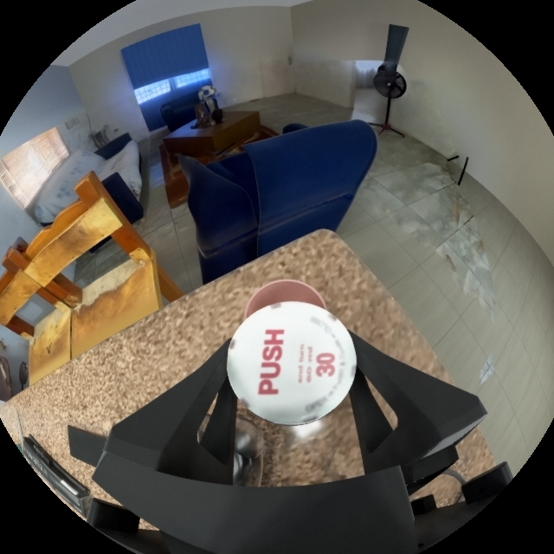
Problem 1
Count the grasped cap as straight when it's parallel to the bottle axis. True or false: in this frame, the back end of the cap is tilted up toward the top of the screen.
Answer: True

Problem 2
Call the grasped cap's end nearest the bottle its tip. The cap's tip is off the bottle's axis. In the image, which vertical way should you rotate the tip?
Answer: Up

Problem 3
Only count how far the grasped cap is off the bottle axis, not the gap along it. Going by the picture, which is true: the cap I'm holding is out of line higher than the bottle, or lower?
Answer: lower

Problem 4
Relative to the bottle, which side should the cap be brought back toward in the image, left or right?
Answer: Left
